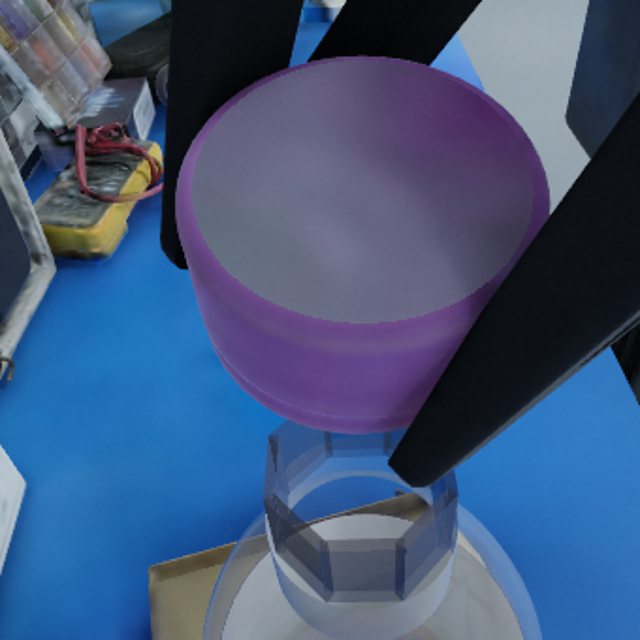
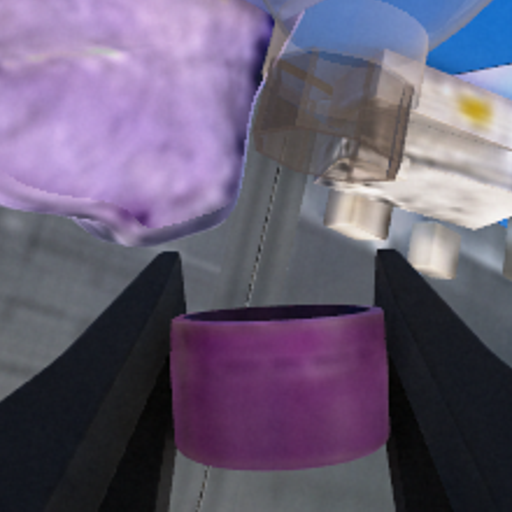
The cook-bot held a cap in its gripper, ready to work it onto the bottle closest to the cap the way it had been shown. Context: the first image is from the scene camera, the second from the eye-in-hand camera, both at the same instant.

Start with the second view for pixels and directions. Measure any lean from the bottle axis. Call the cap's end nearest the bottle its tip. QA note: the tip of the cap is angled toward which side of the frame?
Left

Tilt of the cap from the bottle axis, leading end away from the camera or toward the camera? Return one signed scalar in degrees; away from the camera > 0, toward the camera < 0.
-11

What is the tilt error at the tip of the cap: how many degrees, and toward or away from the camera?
11° toward the camera
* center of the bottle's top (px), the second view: (325, 156)

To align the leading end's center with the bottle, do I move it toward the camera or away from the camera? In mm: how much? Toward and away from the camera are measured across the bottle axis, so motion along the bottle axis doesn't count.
away, 2.6 mm

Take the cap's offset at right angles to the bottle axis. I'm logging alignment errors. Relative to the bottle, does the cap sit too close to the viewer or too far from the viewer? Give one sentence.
It sits too close to the viewer.
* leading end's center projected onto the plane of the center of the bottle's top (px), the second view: (312, 148)
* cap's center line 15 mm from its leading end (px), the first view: (359, 192)
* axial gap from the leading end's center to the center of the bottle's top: 24.8 mm
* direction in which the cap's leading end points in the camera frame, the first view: [0.04, 0.47, 0.88]
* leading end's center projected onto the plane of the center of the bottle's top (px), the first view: (360, 441)
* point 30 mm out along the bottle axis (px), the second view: (283, 355)
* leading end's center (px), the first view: (354, 291)
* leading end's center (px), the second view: (277, 312)
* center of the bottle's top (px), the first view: (358, 462)
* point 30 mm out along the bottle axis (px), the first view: (349, 271)

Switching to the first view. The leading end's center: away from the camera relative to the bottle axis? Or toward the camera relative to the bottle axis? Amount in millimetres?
away, 3.3 mm

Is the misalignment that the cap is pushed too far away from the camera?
Yes
